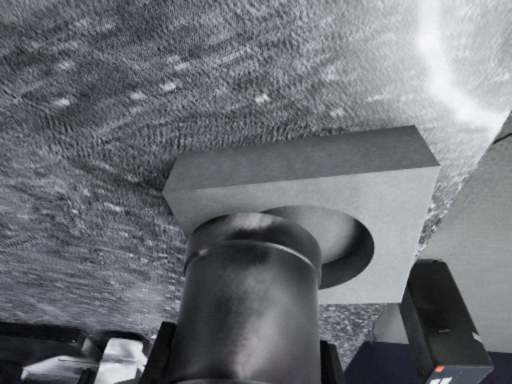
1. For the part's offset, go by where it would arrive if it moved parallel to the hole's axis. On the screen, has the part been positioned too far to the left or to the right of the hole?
It has been positioned too far to the left.

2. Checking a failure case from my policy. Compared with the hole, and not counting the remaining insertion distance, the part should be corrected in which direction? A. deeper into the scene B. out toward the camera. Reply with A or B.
B

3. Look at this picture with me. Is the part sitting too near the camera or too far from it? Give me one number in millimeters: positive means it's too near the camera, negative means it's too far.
-3.0 mm

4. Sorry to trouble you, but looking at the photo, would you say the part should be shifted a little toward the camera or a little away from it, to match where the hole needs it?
toward
